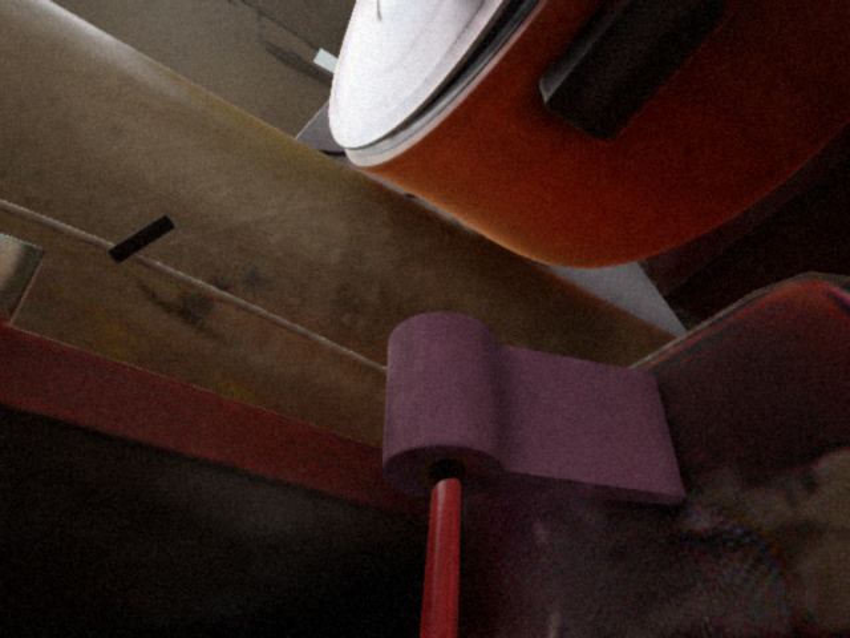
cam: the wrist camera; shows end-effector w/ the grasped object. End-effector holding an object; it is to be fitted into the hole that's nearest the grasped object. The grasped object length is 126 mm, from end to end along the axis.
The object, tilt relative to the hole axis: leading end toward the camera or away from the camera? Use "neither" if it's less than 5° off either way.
Away
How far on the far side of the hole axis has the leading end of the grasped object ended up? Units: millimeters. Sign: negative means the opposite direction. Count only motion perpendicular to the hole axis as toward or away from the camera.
-10.7
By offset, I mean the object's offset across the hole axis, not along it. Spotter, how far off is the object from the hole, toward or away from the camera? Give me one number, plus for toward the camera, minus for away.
+10.7 mm
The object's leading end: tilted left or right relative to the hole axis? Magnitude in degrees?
Right, 3°
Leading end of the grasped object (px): (445, 490)
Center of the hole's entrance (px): (443, 474)
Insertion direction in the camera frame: [0.01, -0.78, 0.63]
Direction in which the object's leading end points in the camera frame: [0.06, -0.68, 0.73]
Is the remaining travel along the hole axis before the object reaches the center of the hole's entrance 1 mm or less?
No
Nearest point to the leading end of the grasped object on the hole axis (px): (443, 507)
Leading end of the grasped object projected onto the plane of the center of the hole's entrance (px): (445, 456)
